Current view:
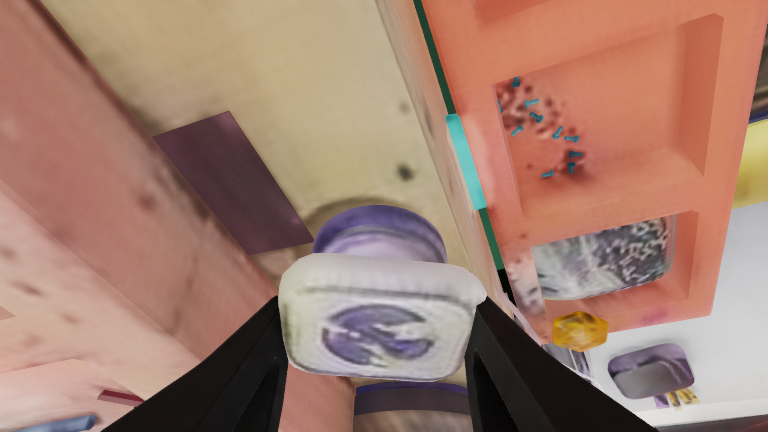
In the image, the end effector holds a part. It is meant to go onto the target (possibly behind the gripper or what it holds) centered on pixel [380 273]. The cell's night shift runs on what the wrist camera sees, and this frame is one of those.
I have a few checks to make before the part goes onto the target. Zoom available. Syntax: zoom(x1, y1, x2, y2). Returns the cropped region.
zoom(260, 160, 510, 410)
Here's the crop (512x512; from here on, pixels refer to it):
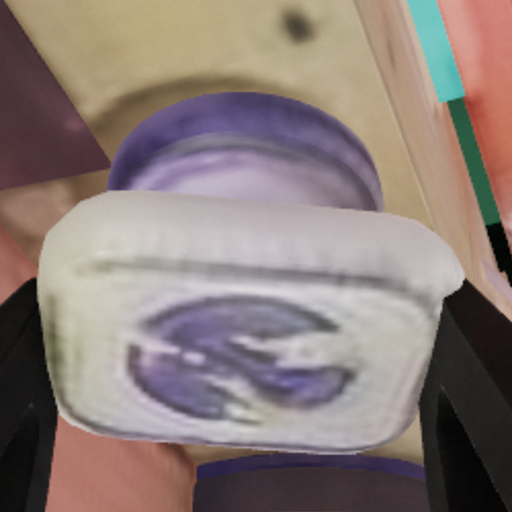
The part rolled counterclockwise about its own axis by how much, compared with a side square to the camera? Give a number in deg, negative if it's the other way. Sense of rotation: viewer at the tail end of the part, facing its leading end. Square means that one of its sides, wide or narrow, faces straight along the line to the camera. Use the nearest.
-6
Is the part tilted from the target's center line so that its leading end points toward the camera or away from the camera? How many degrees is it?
Away, 1°
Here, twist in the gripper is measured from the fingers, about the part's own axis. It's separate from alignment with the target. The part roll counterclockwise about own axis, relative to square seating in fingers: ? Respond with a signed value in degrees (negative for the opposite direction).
-7
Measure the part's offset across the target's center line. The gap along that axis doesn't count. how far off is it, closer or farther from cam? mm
farther, 3.6 mm
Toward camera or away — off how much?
3.6 mm away from the camera.
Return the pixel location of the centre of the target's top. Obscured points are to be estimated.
[245, 231]
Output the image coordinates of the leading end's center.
[244, 295]
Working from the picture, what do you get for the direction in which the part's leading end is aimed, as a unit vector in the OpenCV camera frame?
[0.01, -0.67, 0.74]
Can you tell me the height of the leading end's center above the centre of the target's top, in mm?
7.1 mm
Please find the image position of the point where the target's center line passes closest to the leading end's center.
[245, 277]
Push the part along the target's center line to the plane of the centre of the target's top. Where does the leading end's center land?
[244, 250]
